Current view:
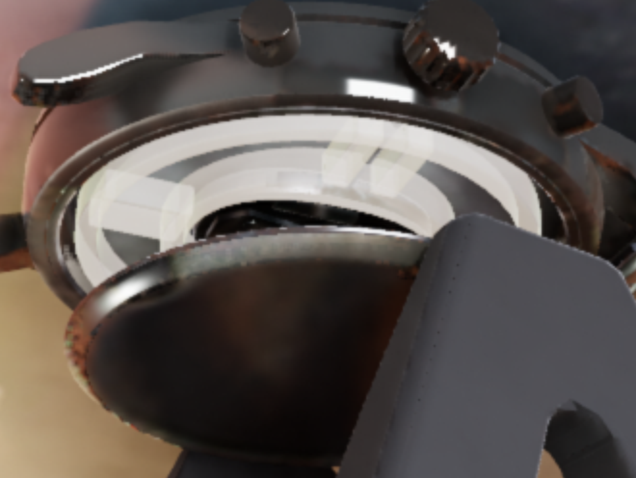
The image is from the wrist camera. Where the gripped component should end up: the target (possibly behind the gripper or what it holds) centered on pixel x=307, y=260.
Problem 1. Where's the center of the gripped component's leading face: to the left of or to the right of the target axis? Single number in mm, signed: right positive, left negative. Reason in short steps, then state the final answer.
Leading end at (319, 346), target at (307, 260)
Gap along the axis ≈ 5.5 mm
Pushed straight on, it lands at (320, 283)
Its miss has a component of 12.7 px right
Scale that way ≈ 12.84 px/mm
Offset = 12.7 / 12.84 = 1.0 mm
Answer: 1.0
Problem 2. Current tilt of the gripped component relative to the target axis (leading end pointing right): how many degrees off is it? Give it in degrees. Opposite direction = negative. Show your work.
Leading end at (319, 346)
10 mm back along its center line: (320, 465)
If it were straight, that would be at (318, 465)
The difference has a component of 1.4 px right
At about 13.35 px/mm, that's 1.4 / 13.35 = 0.1 mm
Its back end leans asin(0.1 / 10) = 1° that way, so its leading end points left
Answer: -1
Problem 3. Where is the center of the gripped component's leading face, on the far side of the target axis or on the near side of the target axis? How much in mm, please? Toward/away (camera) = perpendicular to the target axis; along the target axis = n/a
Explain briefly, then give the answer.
Leading end at (319, 346), target at (307, 260)
Gap along the axis ≈ 5.5 mm
Pushed straight on, it lands at (320, 283)
Its miss has a component of 23.4 px to the far side
Scale that way ≈ 6.22 px/mm
Offset = 23.4 / 6.22 = 3.8 mm
Answer: far side, 3.8 mm
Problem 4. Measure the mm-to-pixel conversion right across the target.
13.0
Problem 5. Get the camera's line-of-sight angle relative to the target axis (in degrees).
61°
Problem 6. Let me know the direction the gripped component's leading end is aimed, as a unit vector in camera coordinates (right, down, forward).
[0.00, -0.89, 0.46]
